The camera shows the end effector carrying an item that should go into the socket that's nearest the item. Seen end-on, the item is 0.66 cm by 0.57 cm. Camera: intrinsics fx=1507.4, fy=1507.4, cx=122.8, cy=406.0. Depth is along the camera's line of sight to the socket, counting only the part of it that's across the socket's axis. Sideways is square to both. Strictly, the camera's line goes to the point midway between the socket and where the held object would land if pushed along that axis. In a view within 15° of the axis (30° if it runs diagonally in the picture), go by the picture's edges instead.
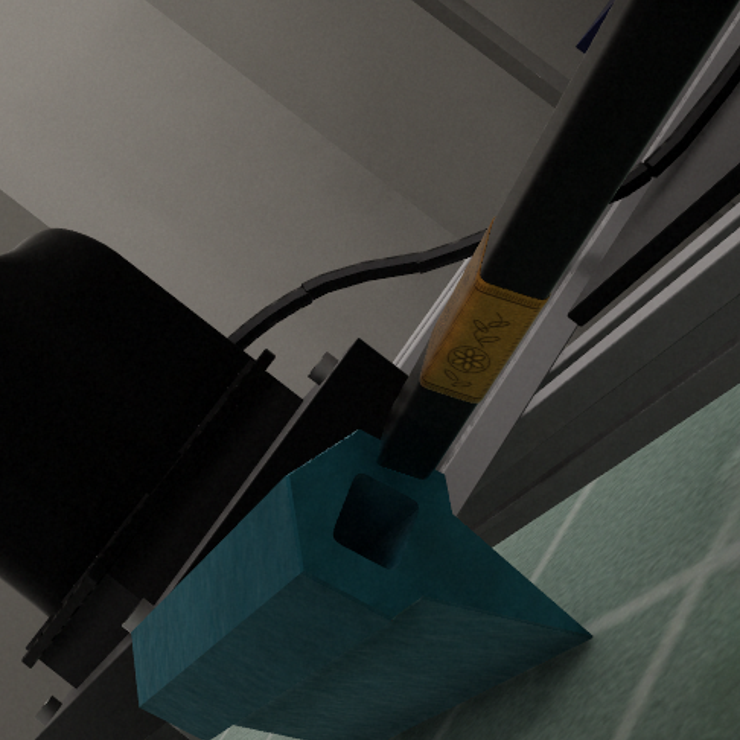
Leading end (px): (407, 447)
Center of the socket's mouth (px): (376, 521)
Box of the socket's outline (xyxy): [329, 469, 421, 574]
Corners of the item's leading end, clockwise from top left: (387, 410), (442, 428), (427, 485), (372, 467)
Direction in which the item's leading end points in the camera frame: [-0.07, 0.42, 0.90]
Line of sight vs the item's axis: 28 degrees
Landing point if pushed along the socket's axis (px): (388, 464)
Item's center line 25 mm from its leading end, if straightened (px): (536, 333)
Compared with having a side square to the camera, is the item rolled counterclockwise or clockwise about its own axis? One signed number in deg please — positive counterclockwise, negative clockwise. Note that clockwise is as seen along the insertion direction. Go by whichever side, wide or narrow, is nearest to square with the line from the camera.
+14
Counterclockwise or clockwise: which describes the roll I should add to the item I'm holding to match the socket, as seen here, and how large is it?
Clockwise, 6°.
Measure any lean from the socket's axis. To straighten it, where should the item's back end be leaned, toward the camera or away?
It should be leaned away from the camera.
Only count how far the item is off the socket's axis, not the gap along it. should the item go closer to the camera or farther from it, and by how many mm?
closer to the camera, 5 mm
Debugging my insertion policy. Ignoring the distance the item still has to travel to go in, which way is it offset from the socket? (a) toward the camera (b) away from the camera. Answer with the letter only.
b
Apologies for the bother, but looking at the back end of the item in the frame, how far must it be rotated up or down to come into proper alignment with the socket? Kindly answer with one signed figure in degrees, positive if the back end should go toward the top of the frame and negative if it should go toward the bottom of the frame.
-8°
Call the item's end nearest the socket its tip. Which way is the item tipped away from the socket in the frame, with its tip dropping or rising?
dropping
